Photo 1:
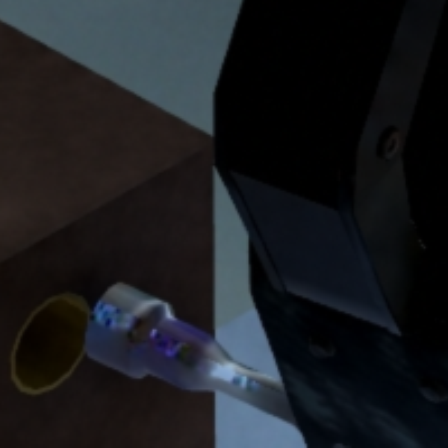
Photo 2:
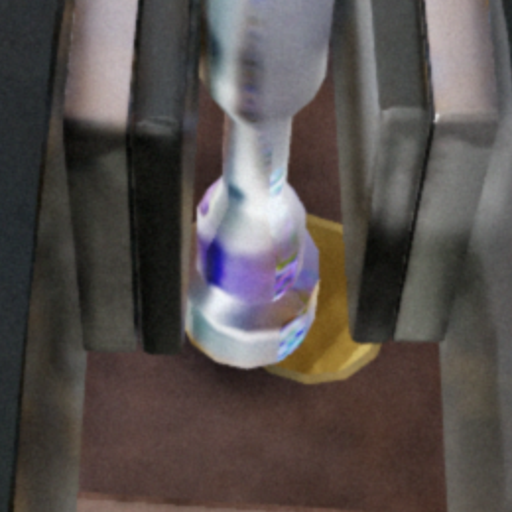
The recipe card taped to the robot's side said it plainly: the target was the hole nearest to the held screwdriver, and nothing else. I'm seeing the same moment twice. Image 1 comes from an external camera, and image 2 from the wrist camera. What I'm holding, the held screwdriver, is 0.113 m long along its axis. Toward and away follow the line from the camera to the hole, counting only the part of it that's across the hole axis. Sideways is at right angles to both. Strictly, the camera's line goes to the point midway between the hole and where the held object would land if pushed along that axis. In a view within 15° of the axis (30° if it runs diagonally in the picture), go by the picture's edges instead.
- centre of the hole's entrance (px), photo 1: (51, 343)
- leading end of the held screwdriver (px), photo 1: (107, 320)
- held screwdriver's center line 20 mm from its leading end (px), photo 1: (239, 380)
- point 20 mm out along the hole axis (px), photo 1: (161, 410)
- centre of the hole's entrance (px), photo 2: (306, 295)
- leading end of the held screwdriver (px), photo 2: (246, 304)
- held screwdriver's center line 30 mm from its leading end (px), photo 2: (257, 98)
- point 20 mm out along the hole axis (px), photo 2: (381, 197)
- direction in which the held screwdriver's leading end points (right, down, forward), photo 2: [-0.01, 0.55, 0.83]
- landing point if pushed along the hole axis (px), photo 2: (233, 322)
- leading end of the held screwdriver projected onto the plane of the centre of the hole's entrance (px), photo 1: (84, 307)

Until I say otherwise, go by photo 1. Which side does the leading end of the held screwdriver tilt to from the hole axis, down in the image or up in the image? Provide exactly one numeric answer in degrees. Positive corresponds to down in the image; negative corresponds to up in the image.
6.0

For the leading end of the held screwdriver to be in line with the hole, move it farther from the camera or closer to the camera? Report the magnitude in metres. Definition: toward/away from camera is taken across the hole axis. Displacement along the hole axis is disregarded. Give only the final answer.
closer, 0.0020 m

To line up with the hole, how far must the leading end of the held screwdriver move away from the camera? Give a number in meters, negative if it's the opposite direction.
-0.0020

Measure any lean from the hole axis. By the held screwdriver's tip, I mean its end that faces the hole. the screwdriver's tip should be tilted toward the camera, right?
no

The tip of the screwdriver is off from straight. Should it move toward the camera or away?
away

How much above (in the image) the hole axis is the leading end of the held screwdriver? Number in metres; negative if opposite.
0.0062

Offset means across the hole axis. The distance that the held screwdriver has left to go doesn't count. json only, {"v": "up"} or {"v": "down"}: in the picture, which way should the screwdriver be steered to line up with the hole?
{"v": "down"}
